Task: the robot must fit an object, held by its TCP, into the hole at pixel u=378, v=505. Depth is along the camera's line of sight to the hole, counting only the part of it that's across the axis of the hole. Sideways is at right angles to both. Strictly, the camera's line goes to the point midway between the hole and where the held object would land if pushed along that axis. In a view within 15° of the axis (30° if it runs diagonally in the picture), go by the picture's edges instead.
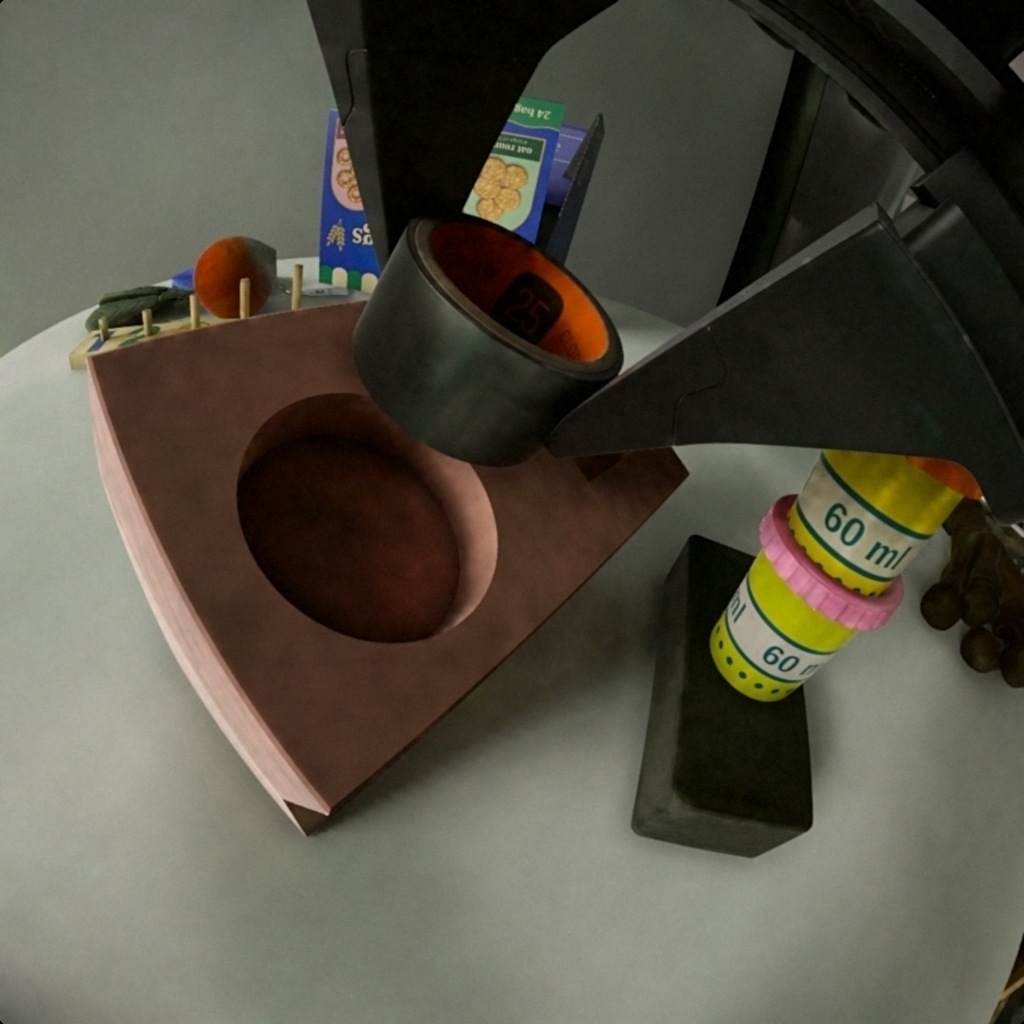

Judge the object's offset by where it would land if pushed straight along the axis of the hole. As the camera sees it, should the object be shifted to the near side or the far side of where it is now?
the near side
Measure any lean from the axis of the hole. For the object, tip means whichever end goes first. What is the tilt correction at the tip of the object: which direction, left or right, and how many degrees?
Left, 3°
